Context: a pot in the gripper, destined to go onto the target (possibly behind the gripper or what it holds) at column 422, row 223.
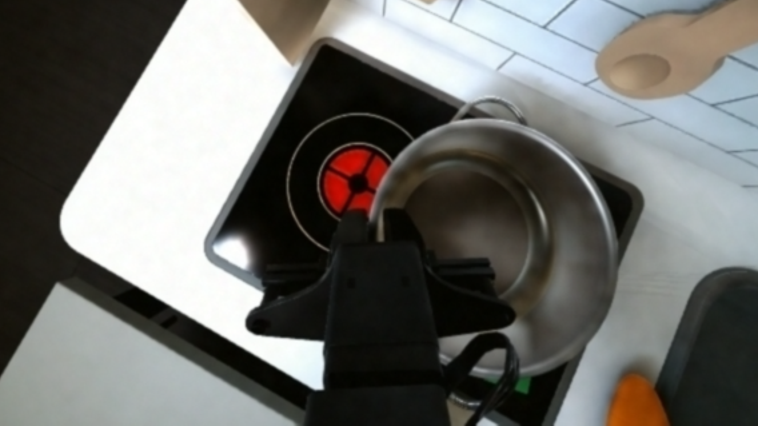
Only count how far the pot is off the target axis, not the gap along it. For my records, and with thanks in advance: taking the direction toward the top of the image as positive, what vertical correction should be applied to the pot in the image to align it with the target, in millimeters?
+3 mm

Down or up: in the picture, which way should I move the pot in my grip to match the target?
up

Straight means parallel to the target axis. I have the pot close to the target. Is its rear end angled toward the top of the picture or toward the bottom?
Top

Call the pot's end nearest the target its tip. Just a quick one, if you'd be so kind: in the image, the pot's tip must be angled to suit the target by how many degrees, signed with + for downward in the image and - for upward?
-7°

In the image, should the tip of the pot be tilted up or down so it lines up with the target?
up

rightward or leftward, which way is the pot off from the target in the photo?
rightward
